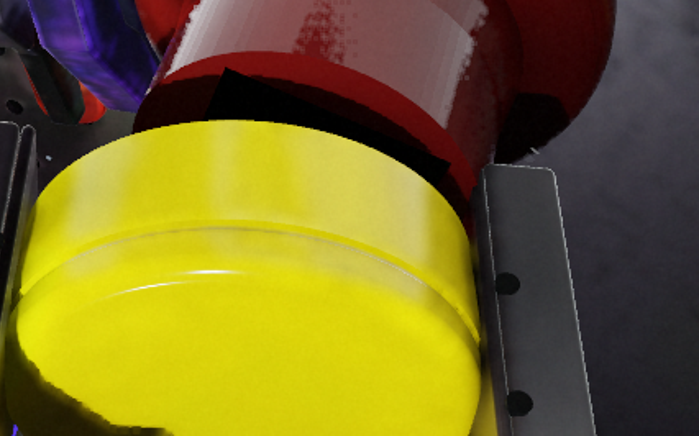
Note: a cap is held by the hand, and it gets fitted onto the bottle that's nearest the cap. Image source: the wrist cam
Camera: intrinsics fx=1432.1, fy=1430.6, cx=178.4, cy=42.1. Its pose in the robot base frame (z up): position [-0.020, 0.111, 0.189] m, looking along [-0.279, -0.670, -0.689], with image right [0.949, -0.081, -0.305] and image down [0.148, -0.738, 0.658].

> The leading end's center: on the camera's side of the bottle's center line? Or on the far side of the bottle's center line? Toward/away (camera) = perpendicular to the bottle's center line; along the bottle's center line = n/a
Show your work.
Leading end at (245, 268), bottle at (300, 184)
Gap along the axis ≈ 8.0 mm
Pushed straight on, it lands at (268, 202)
Its miss has a component of 27.2 px away from the camera
Scale that way ≈ 6.94 px/mm
Offset = 27.2 / 6.94 = 3.9 mm
Final answer: far side
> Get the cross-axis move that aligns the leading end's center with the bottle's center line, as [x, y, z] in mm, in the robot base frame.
[3.1, 3.2, 0.0]
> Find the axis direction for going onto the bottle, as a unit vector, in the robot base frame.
[0.00, 0.00, -1.00]
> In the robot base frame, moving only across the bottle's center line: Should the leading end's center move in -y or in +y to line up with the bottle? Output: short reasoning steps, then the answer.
Move right ≈ 2.2 mm, along [0.97, -0.25, 0.00]
Move away from the camera ≈ -3.9 mm, along [-0.25, -0.97, 0.00]
y: 2.2 × -0.25 + -3.9 × -0.97 = 3.2 mm
Final answer: +y
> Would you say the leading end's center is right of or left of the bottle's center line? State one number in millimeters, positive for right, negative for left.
-2.2
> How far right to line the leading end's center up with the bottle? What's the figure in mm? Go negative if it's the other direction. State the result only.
+2.2
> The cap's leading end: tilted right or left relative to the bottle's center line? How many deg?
13° left
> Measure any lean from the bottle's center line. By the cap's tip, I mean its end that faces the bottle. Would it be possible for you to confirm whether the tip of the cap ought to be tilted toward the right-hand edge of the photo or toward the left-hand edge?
It ought to be tilted toward the right-hand edge.
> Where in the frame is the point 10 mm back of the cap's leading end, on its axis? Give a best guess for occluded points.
(239, 366)
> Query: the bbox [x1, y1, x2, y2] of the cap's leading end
[24, 120, 471, 387]
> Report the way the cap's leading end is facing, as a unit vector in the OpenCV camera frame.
[0.08, -0.71, 0.70]
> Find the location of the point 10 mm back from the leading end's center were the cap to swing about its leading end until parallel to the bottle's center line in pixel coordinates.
(212, 359)
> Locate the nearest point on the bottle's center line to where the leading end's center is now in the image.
(277, 252)
